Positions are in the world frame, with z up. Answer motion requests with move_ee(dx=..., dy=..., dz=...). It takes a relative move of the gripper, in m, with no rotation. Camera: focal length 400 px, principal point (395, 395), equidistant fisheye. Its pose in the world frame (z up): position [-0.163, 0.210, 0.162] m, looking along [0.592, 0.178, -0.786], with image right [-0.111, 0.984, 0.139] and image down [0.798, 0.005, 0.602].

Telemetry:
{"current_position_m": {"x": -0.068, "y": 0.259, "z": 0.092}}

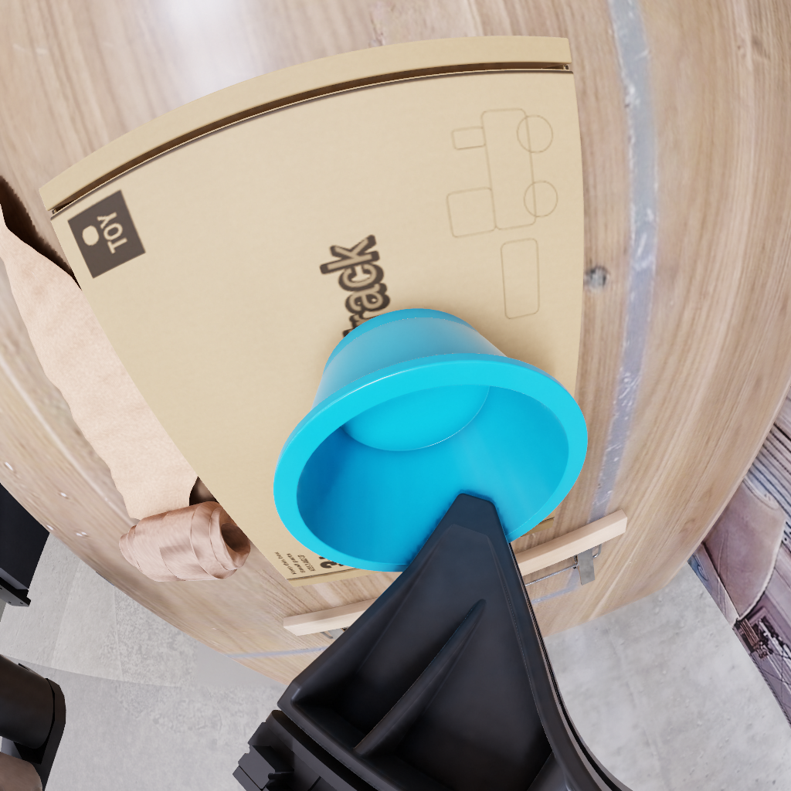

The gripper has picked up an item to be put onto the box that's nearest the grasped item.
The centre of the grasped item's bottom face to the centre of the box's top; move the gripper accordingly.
move_ee(dx=0.014, dy=-0.009, dz=-0.001)

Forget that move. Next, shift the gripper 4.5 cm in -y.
move_ee(dx=0.000, dy=-0.045, dz=0.000)
